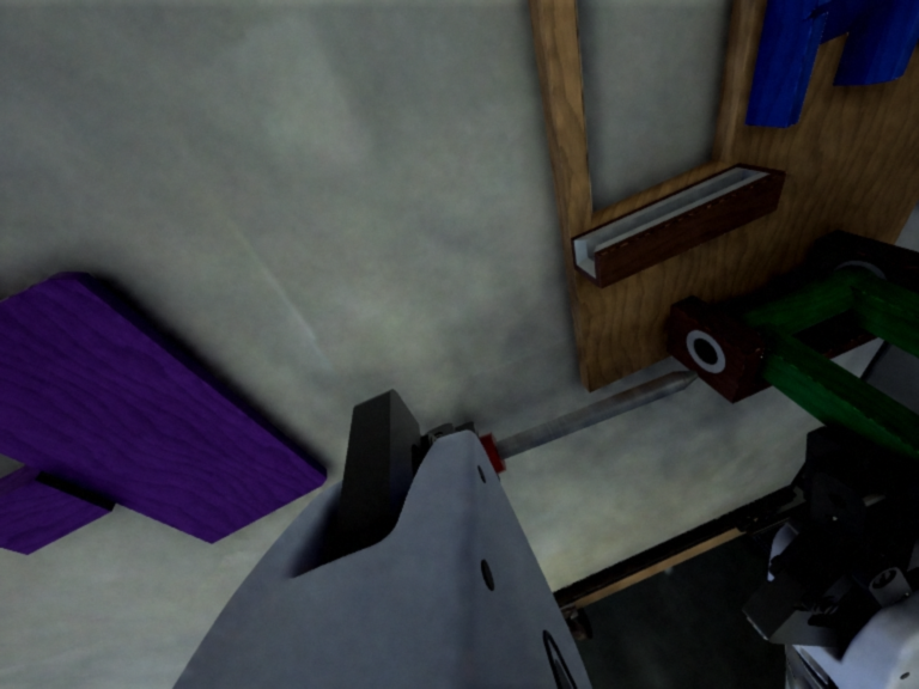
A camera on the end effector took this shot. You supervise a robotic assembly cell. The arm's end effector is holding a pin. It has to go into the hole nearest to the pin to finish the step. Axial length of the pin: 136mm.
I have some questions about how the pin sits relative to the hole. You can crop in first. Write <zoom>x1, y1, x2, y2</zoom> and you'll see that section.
<zoom>630, 300, 770, 440</zoom>
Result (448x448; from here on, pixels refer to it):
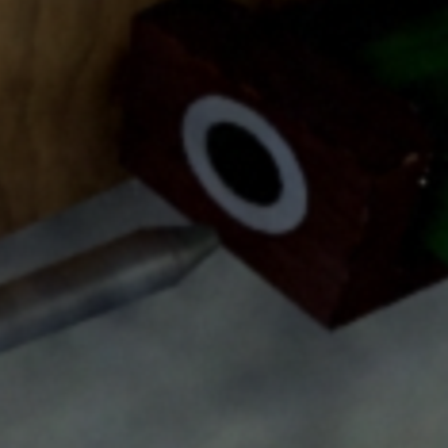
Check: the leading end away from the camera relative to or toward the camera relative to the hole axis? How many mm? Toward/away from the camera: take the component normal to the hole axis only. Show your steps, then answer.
Leading end at (212, 235), hole at (242, 163)
Gap along the axis ≈ 7.8 mm
Pushed straight in, it lands at (262, 213)
Its miss has a component of 12.0 px away from the camera
Scale that way ≈ 4.31 px/mm
Offset = 12.0 / 4.31 = 2.8 mm
=> Away, 2.8 mm
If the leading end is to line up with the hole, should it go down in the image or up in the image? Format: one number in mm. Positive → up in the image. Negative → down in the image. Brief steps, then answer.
Leading end at (212, 235), hole at (242, 163)
Gap along the axis ≈ 7.8 mm
Pushed straight in, it lands at (262, 213)
Its miss has a component of 54.0 px down in the image
Scale that way ≈ 7.61 px/mm
Offset = 54.0 / 7.61 = 7.1 mm
=> 7.1
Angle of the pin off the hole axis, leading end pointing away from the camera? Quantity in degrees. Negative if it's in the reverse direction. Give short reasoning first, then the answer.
If it were straight, the pin would be seen about 61° from end-on
It's seen about 67° from end-on
Its back end leans 67 - 61 = 6° away from the camera, so its leading end points toward the camera
=> -6
